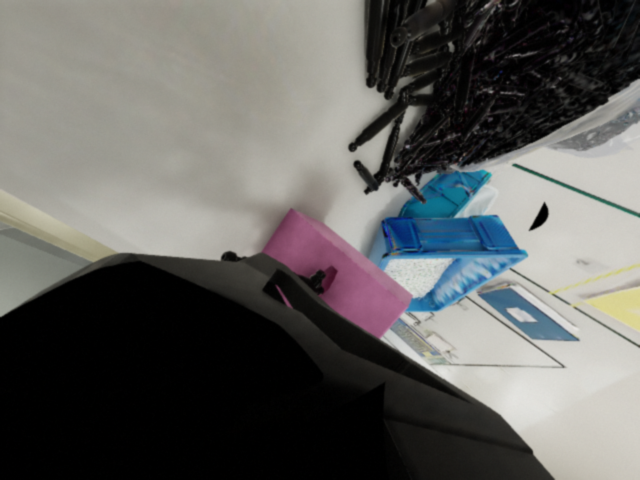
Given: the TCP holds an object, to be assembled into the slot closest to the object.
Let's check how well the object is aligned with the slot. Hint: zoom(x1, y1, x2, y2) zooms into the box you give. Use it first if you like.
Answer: zoom(180, 210, 380, 410)
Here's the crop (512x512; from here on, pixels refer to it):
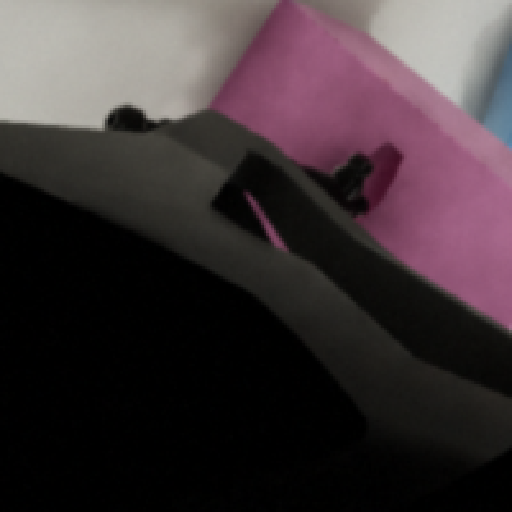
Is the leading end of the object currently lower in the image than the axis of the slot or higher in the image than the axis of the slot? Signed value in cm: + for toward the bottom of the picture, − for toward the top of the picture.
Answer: 0.40
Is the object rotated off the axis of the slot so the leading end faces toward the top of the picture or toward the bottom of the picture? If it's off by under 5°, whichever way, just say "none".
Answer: Down
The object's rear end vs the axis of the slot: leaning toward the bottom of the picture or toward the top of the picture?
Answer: Up
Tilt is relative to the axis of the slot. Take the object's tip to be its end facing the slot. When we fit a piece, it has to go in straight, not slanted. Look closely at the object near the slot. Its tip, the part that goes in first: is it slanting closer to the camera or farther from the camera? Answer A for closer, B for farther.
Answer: A
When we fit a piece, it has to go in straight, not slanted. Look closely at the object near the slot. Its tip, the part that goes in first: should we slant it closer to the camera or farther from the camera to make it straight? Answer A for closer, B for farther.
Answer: B
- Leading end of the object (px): (360, 206)
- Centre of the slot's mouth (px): (366, 186)
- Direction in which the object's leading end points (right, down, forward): [0.62, 0.38, 0.68]
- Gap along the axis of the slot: 0.21 cm
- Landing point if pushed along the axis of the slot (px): (365, 205)
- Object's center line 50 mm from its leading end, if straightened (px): (197, 241)
